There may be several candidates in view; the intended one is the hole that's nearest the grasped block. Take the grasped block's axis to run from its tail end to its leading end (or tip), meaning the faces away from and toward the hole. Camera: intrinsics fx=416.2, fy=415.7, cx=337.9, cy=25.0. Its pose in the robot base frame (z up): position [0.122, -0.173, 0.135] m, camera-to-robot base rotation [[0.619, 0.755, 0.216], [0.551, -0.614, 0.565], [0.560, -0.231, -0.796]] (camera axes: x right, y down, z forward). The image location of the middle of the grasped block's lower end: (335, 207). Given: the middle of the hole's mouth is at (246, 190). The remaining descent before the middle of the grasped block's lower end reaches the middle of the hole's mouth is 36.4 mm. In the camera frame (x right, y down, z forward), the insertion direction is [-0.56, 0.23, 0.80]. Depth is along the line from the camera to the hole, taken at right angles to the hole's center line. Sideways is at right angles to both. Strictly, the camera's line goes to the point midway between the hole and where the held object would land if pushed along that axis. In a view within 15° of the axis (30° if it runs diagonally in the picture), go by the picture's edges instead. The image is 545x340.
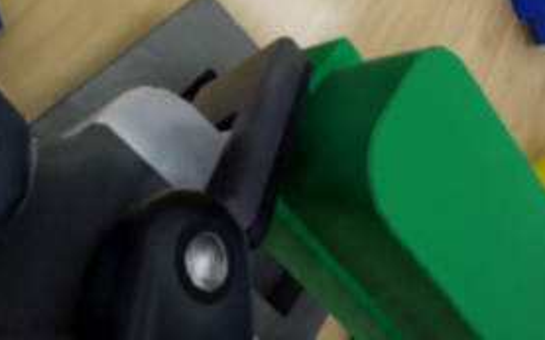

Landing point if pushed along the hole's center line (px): (264, 192)
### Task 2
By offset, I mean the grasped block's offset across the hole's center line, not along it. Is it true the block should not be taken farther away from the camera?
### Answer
Yes
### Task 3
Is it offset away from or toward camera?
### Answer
Away
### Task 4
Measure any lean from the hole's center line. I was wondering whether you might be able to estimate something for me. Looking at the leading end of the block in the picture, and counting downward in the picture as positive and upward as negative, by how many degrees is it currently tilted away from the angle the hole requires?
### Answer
+2°
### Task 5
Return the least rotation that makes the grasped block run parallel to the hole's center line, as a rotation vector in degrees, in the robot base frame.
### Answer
[4, -5, 0]
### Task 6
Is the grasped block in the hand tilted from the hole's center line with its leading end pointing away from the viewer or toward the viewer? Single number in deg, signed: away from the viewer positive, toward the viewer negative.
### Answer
-6
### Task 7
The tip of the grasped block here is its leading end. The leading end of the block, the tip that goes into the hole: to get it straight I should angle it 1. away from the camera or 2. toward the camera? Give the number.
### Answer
1
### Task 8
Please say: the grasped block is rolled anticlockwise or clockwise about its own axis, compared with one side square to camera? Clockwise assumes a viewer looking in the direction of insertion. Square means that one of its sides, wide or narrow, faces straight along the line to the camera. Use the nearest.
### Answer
Clockwise
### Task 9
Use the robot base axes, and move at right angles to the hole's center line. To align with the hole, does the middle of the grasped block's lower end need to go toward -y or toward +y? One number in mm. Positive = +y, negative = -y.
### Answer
-3.1
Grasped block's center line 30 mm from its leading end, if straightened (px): (439, 229)
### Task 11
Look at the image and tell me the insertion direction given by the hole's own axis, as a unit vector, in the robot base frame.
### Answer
[0.00, 0.00, -1.00]
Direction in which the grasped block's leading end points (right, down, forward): [-0.65, 0.22, 0.73]
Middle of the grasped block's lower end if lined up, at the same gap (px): (313, 205)
